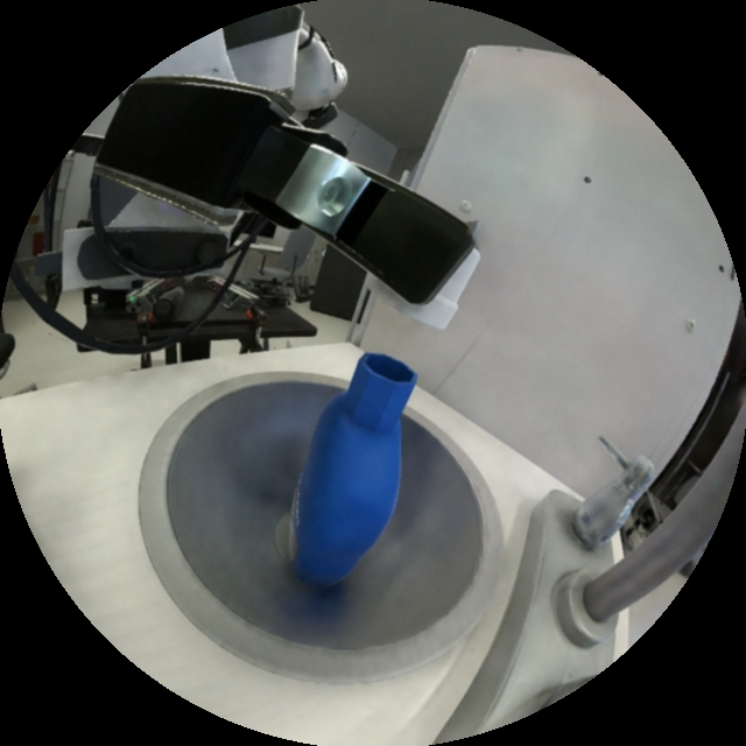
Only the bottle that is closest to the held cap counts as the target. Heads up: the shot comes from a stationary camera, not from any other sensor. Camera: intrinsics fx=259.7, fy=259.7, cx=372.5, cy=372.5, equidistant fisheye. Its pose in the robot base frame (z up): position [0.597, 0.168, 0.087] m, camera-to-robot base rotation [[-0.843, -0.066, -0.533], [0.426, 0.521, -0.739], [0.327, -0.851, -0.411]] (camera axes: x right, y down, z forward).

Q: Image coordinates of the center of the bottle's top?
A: (389, 367)
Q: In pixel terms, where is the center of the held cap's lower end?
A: (406, 304)
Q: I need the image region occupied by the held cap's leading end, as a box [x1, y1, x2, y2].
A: [365, 282, 444, 330]
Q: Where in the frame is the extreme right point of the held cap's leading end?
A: (444, 327)
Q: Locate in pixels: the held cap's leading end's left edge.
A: (366, 283)
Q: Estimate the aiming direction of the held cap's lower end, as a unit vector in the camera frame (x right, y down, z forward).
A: [-0.45, 0.77, 0.45]
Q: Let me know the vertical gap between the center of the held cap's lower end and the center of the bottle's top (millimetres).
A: 20.5 mm
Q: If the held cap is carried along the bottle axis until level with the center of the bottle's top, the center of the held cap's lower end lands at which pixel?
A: (381, 367)
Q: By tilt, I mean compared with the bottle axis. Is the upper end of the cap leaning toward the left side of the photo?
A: No
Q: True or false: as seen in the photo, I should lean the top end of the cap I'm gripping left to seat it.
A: True
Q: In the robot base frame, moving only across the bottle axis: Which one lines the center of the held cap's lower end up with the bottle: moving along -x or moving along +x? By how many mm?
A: -x, 3.3 mm
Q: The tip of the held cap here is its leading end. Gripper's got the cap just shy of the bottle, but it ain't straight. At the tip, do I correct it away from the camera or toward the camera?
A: Toward
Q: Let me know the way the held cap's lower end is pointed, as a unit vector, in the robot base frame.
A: [0.09, -0.13, -0.99]
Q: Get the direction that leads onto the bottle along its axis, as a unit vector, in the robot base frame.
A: [0.00, 0.00, -1.00]
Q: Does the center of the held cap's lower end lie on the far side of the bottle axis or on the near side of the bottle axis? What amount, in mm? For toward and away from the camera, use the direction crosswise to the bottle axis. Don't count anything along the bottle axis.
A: Near side, 2.4 mm
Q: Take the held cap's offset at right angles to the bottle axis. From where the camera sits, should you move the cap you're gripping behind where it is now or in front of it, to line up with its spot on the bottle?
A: Behind
